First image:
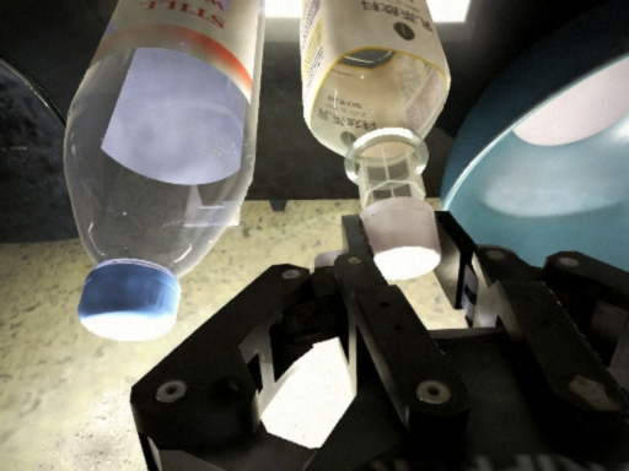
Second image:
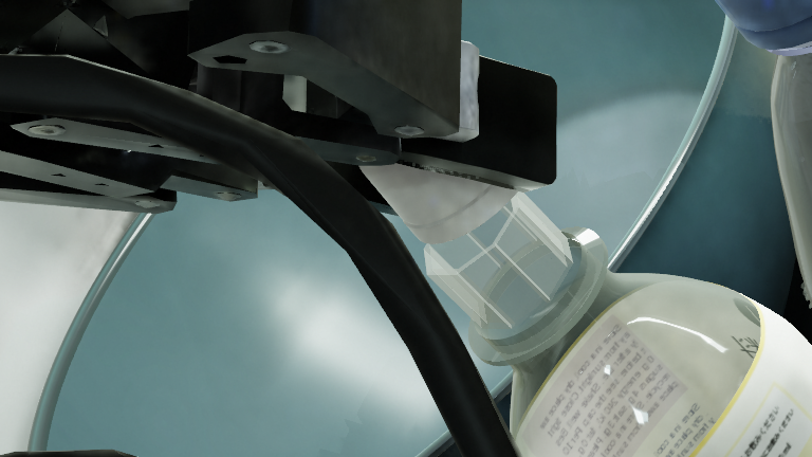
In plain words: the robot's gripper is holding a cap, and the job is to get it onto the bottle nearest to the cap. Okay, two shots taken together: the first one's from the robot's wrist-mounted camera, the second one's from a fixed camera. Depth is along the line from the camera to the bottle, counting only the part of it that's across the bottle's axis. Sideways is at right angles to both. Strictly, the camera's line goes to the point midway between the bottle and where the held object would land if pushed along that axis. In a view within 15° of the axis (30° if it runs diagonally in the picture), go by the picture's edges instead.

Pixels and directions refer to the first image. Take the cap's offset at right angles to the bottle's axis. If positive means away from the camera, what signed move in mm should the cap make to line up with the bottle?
-8.7 mm

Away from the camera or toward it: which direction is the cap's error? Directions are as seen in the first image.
Away from the camera.

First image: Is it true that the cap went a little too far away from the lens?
Yes

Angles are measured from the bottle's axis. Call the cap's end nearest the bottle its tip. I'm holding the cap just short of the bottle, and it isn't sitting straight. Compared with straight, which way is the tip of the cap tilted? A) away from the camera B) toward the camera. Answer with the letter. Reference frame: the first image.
B

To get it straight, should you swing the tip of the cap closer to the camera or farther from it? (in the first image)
farther

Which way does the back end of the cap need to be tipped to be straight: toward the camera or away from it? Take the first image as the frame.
The back end needs to be tipped toward the camera.
